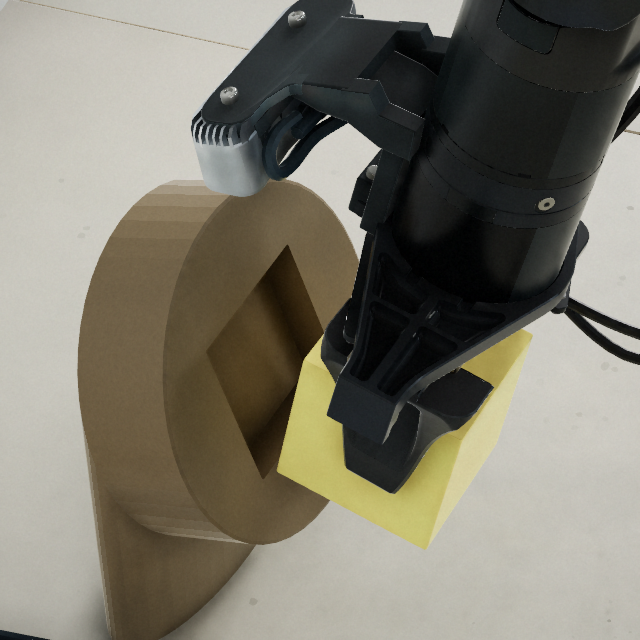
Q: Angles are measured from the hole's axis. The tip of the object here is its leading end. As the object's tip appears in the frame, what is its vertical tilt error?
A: Tip tilted up
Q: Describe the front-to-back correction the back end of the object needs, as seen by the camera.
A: Leaning toward the camera
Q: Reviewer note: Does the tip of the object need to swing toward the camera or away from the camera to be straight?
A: The tip needs to swing 20.9° away from the camera.
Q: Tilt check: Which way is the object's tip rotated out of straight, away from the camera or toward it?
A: The tip is rotated 20.9° toward the camera.
